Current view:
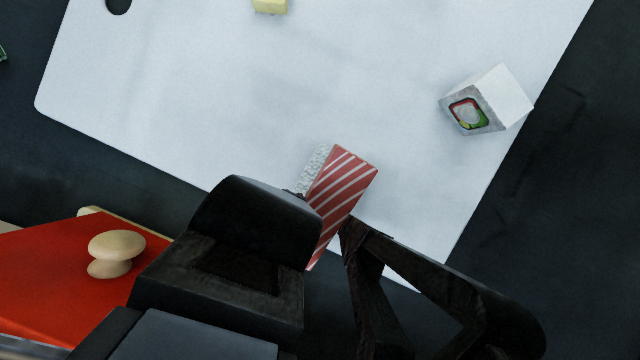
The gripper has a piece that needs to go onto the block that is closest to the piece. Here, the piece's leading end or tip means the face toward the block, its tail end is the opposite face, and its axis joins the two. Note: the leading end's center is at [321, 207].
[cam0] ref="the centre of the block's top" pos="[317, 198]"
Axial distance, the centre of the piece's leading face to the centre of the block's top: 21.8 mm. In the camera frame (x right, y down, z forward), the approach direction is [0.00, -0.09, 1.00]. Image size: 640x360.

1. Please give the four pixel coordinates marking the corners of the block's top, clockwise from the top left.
[318, 141], [365, 168], [316, 252], [270, 227]
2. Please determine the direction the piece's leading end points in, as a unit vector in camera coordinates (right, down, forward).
[-0.04, -0.34, 0.94]
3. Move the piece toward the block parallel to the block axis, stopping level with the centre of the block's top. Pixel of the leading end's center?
[321, 200]
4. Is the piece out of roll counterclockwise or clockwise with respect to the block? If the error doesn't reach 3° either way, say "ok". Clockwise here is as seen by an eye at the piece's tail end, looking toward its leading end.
ok
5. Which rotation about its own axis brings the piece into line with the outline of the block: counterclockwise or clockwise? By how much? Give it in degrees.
clockwise, 1°
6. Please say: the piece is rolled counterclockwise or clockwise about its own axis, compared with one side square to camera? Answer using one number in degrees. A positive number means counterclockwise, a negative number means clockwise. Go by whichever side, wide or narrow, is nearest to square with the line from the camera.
-34
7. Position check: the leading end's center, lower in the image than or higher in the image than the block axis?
lower
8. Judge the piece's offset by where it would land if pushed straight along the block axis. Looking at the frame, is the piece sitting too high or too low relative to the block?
Too low
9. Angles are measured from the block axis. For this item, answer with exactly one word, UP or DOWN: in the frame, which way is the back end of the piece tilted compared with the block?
DOWN
